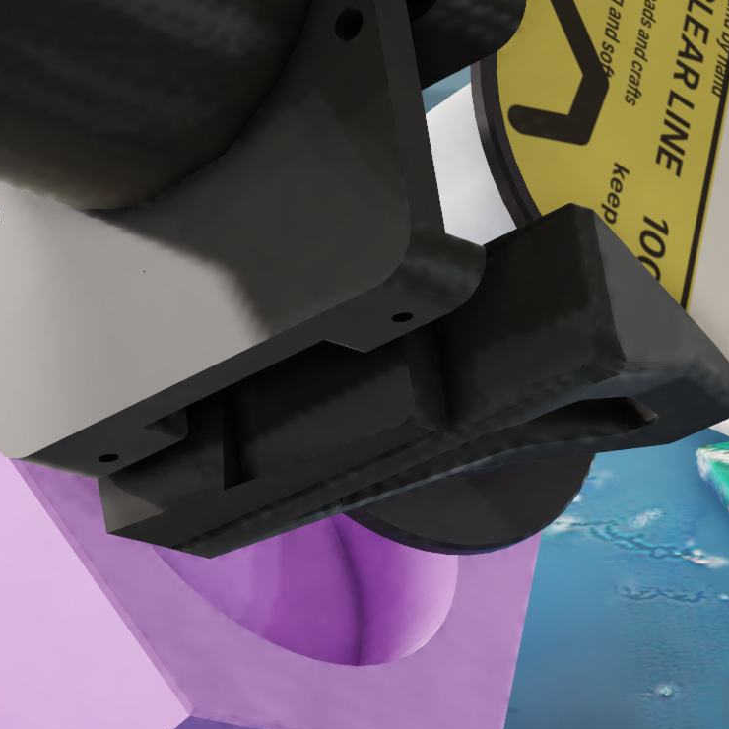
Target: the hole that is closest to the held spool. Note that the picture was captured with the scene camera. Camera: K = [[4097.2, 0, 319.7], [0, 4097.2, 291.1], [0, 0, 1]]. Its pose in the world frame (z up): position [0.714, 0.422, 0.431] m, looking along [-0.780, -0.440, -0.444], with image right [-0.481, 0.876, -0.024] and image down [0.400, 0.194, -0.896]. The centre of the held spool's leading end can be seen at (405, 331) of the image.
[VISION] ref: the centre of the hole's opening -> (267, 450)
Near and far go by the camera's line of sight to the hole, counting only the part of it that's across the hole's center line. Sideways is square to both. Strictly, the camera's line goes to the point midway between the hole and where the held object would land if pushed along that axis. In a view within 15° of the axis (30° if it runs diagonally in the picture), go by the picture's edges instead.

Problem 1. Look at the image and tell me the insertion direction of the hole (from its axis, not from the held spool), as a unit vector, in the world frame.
[0.10, -0.68, -0.73]
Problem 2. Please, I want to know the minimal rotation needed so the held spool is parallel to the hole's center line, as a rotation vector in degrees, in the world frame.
[5, -9, 9]
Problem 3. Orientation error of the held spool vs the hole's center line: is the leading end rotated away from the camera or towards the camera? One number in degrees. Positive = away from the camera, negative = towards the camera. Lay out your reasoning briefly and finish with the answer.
If it were straight, the held spool would be seen about 58° from end-on
It's seen about 45° from end-on
Its back end leans 58 - 45 = 13° towards the camera, so its leading end points away from the camera
=> 13
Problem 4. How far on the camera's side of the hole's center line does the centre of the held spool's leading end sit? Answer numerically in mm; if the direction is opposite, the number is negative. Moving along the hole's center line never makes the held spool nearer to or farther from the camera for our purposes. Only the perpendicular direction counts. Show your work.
Leading end at (405, 331), hole at (267, 450)
Gap along the axis ≈ 32.3 mm
Pushed straight in, it lands at (265, 453)
Its miss has a component of 3.6 px towards the camera
Scale that way ≈ 3.91 px/mm
Offset = 3.6 / 3.91 = 0.9 mm
=> 0.9
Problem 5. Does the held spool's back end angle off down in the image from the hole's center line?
Yes
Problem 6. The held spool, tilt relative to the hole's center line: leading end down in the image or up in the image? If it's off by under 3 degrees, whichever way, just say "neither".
Up
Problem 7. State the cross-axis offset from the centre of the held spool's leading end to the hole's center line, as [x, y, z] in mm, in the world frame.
[-0.9, -0.2, 0.0]
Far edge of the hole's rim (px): (369, 361)
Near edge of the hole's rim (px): (153, 549)
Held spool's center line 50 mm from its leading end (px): (625, 186)
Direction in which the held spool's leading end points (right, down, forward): [-0.58, 0.40, 0.71]
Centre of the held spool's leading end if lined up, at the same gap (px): (406, 328)
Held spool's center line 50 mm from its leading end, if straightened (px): (638, 127)
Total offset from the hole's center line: 0.9 mm
